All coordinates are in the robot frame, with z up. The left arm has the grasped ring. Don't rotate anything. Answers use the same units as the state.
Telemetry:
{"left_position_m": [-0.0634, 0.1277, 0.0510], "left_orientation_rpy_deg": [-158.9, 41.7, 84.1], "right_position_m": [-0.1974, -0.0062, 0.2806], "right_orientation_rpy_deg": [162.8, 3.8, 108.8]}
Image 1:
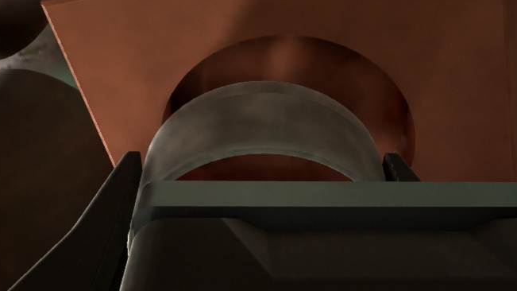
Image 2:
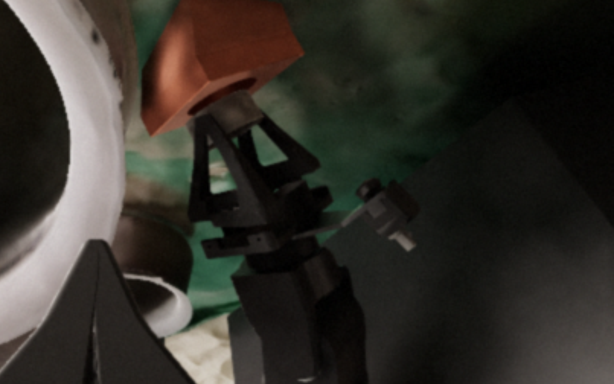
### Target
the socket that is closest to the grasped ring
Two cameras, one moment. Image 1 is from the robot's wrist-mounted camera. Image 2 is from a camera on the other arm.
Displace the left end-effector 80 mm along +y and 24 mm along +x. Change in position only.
[0.0240, 0.0800, 0.0000]
